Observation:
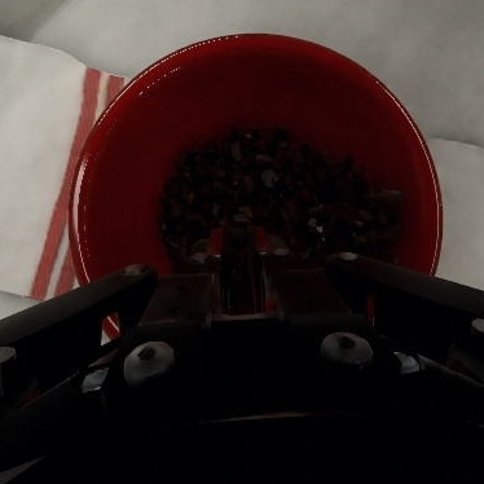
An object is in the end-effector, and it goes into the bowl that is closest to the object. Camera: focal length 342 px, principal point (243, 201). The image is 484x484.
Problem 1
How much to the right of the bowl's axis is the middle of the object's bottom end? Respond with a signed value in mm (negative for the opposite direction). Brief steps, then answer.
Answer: Leading end at (237, 237), bowl at (253, 221)
Gap along the axis ≈ 1.2 mm
Pushed straight in, it lands at (237, 237)
Its miss has a component of 15.9 px to the left
Scale that way ≈ 2.3 px/mm
Offset = 15.9 / 2.3 = 6.9 mm
So: -6.9
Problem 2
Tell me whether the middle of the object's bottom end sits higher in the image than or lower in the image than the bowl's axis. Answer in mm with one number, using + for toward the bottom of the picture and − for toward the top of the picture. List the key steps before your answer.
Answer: Leading end at (237, 237), bowl at (253, 221)
Gap along the axis ≈ 1.2 mm
Pushed straight in, it lands at (237, 237)
Its miss has a component of 15.6 px toward the bottom of the picture
Scale that way ≈ 2.31 px/mm
Offset = 15.6 / 2.31 = 6.8 mm
So: 6.8
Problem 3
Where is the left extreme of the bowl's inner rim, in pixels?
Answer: (81, 221)
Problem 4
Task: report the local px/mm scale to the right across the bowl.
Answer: 2.3
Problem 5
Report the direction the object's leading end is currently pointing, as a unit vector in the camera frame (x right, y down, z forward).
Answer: [-0.01, 0.20, 0.98]
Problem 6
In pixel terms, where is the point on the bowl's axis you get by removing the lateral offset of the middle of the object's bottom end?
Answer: (253, 221)
